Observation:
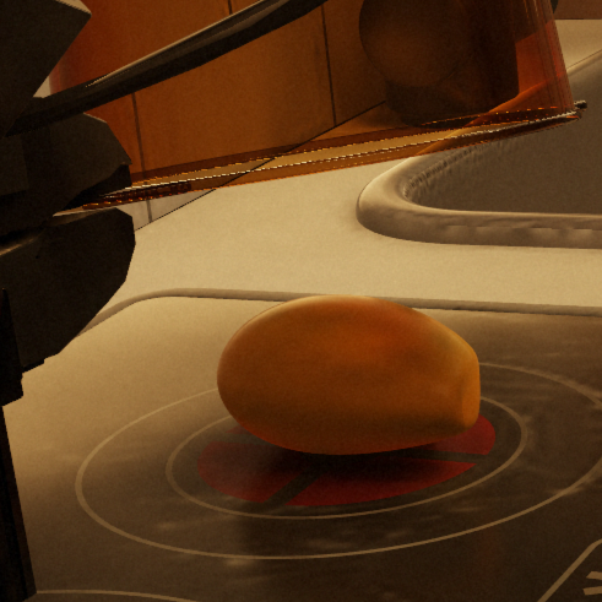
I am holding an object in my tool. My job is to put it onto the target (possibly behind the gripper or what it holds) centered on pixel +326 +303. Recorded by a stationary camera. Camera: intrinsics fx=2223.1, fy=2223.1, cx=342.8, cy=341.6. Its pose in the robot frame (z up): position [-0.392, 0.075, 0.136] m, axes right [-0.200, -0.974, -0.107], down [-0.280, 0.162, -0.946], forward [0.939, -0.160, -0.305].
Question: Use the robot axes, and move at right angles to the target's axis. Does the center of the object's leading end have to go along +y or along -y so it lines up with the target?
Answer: +y
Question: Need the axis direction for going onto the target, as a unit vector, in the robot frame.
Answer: [0.00, 0.00, -1.00]
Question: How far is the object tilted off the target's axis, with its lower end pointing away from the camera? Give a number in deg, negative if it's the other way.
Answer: -11
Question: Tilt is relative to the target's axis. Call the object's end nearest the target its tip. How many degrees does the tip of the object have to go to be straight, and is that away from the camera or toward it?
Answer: 11°, away from the camera
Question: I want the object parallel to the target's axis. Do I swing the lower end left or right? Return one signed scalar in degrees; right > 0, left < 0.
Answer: -3
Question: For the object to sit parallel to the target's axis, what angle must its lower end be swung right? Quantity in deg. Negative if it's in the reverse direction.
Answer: -3
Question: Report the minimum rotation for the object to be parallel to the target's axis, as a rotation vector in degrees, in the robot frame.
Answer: [1, -11, 0]
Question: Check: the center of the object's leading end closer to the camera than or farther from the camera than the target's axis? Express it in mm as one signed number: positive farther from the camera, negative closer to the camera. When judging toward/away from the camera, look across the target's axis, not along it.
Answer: -3.6
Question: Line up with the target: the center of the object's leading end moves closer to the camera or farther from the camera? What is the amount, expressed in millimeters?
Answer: Farther, 3.6 mm
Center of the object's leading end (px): (318, 160)
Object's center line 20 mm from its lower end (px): (298, 35)
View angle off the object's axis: 88 deg
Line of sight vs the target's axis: 73 deg
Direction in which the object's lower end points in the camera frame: [0.16, 0.98, 0.12]
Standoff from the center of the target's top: 25.0 mm
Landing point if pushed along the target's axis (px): (335, 309)
